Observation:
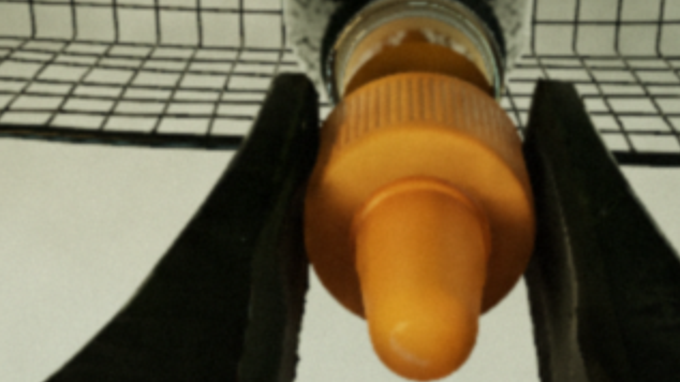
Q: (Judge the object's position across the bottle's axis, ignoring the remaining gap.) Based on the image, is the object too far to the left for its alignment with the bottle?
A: Yes
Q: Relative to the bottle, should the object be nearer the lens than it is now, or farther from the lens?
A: Nearer
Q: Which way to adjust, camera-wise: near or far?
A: Near.
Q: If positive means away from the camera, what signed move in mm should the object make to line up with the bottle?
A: -2 mm
